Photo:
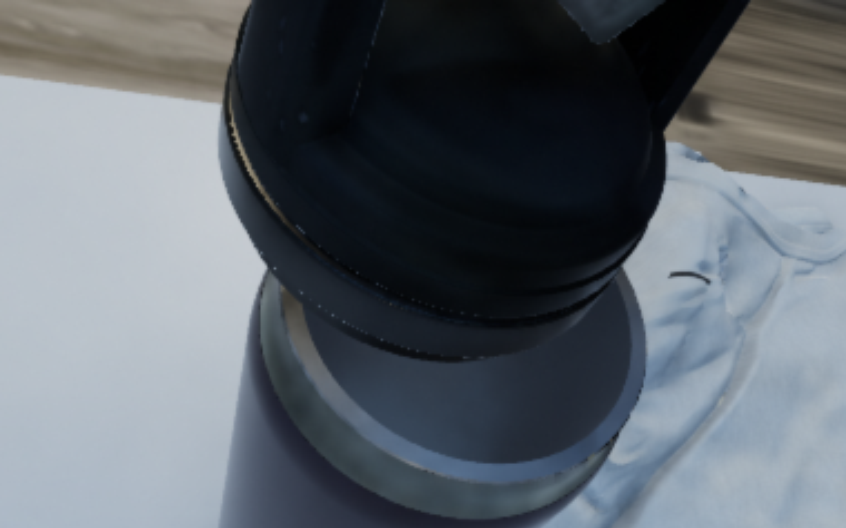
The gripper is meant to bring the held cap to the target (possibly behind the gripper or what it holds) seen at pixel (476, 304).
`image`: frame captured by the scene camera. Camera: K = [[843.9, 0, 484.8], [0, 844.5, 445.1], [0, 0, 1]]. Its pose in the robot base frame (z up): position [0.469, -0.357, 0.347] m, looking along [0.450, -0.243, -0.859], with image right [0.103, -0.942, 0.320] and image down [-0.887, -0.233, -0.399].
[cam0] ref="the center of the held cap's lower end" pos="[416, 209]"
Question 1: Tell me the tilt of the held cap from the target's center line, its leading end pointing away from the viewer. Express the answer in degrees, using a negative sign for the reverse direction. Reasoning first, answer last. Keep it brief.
Leading end at [416, 209]
30 mm back along its center line: [471, 93]
If it were straight, that would be at [461, 94]
The difference has a component of 6.0 px away from the viewer
At about 4.1 px/mm, that's 6.0 / 4.1 = 1.5 mm
Its top leans asin(1.5 / 30) = 3° that way, so its leading end points toward the viewer
=> -3
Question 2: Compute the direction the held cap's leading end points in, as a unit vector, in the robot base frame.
[-0.04, 0.05, -1.00]
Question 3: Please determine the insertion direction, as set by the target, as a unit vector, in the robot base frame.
[0.00, 0.00, -1.00]
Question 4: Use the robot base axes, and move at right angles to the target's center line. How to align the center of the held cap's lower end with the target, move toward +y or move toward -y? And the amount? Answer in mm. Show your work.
Move to the right ≈ 18.7 mm, along [-0.22, -0.97, 0.00]
Move away from the viewer ≈ -8.8 mm, along [0.97, -0.22, 0.00]
y: 18.7 × -0.97 + -8.8 × -0.22 = -16.2 mm
=> -y, 16.2 mm
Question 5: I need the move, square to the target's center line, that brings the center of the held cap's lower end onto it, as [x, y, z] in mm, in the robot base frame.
[-12.8, -16.2, 0.0]
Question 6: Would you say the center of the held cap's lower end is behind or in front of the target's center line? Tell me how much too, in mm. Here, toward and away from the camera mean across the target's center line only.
behind, 8.8 mm
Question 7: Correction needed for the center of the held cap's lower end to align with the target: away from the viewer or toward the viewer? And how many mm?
toward, 8.8 mm
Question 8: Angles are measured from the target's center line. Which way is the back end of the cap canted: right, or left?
It's canted right.
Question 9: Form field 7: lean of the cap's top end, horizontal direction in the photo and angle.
Right, 2°
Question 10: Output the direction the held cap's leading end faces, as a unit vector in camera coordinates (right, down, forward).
[-0.37, 0.42, 0.83]
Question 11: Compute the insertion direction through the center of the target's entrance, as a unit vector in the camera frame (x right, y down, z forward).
[-0.32, 0.40, 0.86]
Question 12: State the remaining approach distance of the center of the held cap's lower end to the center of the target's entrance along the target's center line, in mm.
7.1 mm
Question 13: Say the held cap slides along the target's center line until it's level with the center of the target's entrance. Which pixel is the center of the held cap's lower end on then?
[408, 231]
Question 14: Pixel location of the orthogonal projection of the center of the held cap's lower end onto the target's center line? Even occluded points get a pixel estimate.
[487, 284]
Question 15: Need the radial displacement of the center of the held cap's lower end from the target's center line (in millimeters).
20.7 mm
